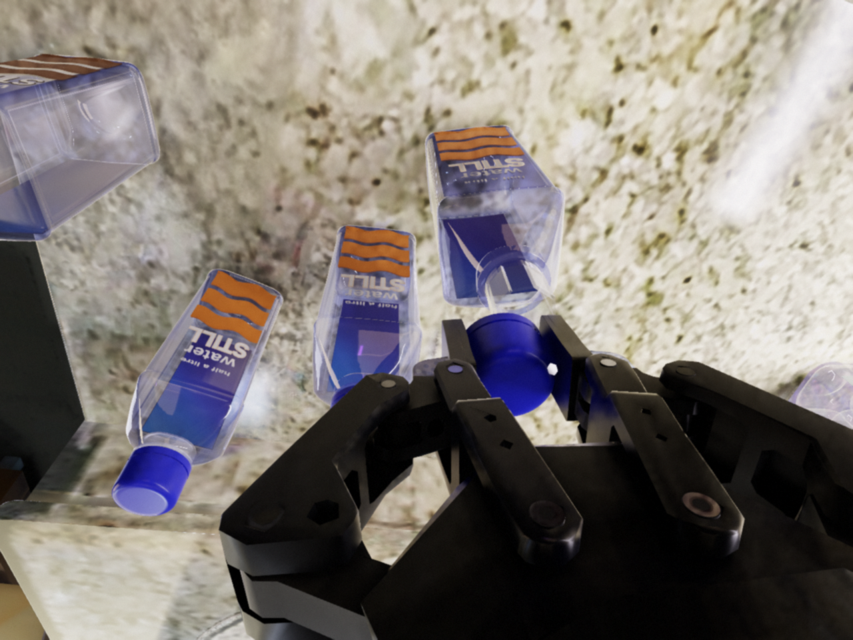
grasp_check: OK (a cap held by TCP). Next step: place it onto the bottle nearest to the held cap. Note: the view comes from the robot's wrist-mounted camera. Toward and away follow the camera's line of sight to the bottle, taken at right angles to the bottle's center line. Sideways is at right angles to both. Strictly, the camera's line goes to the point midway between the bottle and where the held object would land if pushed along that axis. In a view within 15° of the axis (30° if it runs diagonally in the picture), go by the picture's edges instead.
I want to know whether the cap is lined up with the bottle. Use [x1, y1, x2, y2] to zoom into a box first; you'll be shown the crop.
[400, 240, 620, 460]
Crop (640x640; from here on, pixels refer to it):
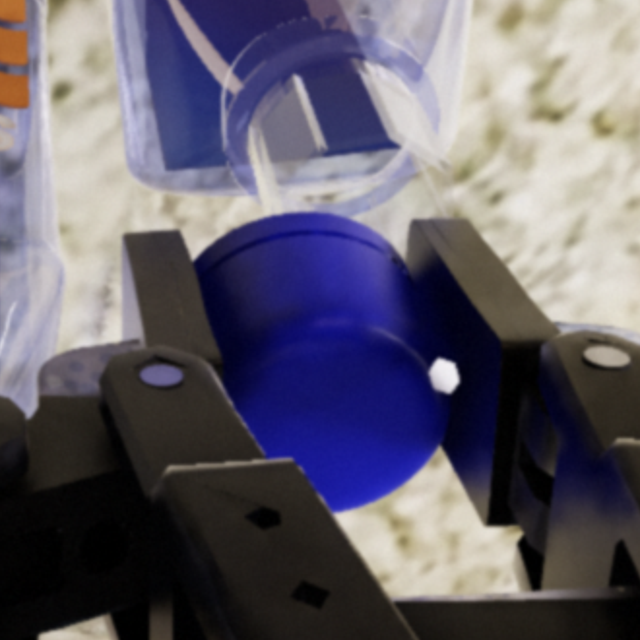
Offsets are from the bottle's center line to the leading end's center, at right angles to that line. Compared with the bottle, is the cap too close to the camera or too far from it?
Too far
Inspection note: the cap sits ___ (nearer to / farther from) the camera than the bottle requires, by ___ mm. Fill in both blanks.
Farther from, 1.2 mm
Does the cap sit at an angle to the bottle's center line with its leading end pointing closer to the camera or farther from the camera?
farther
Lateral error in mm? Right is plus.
-13.1 mm
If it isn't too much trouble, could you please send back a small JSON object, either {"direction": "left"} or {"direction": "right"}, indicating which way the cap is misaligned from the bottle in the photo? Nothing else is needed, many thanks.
{"direction": "left"}
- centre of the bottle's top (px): [363, 213]
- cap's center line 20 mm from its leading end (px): [320, 418]
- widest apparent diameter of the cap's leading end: 247 px
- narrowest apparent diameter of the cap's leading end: 191 px
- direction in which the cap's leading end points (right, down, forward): [-0.04, -0.55, 0.83]
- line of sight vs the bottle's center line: 37°
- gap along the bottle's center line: 14.1 mm
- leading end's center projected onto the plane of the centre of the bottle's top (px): [272, 249]
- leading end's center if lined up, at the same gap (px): [388, 276]
